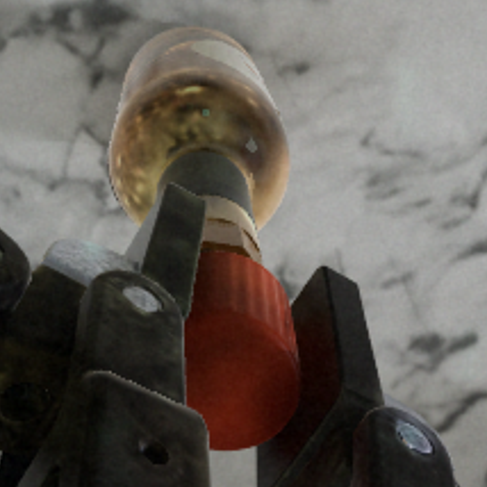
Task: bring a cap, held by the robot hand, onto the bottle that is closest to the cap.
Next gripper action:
Swing the cap's back end 5 degrees right and 6 degrees towards the camera, pivoting on its leading end. Move the cap 3.5 mm away from the camera. Then slide it straight on.
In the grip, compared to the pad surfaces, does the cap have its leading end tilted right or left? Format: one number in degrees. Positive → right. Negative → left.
-1
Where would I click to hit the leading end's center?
(219, 315)
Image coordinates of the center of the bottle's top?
(213, 288)
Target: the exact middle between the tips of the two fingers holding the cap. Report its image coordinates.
(231, 279)
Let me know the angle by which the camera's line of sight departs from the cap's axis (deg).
31 degrees
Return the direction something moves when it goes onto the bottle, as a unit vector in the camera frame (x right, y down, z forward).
[-0.02, -0.29, 0.96]
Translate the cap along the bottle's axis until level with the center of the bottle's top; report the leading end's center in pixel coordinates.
(214, 270)
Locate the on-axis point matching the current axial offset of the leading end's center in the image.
(218, 336)
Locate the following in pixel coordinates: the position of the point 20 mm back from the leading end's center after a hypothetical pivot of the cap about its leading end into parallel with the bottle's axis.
(226, 377)
